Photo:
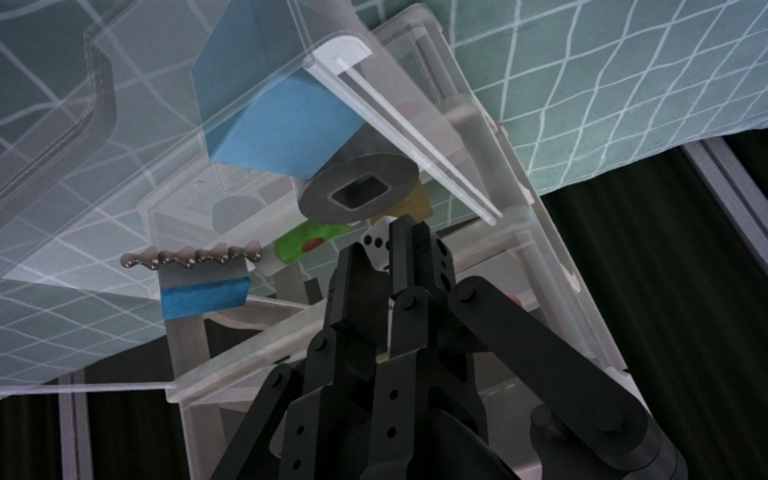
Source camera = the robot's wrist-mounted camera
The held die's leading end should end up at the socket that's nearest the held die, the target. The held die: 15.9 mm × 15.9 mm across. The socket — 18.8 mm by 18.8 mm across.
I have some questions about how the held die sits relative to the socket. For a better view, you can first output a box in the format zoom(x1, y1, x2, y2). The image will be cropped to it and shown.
zoom(310, 130, 450, 270)
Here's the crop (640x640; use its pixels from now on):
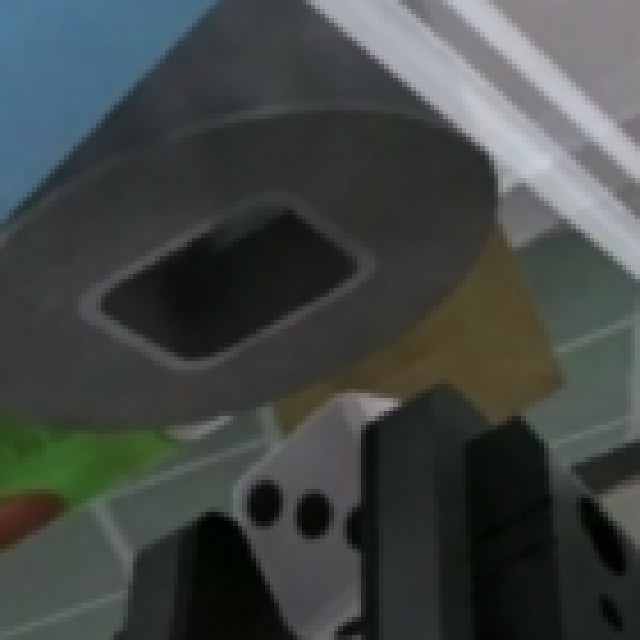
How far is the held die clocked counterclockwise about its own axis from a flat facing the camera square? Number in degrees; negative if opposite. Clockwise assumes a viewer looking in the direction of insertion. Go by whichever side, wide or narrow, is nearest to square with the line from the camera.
31
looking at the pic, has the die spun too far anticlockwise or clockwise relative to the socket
anticlockwise
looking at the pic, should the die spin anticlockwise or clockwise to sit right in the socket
clockwise
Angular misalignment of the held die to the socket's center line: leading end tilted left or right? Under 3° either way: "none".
Left
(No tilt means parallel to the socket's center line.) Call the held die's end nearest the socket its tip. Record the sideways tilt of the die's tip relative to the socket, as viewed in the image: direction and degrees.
Left, 6°
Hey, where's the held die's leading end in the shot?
(336, 445)
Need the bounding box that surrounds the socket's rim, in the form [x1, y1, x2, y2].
[84, 195, 369, 367]
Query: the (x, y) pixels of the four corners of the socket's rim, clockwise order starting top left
(84, 303), (270, 195), (369, 270), (195, 367)
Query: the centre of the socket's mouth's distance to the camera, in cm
19.8 cm
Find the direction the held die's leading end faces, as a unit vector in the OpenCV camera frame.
[-0.40, -0.82, 0.42]
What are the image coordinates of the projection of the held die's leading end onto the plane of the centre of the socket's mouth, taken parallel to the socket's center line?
(272, 268)
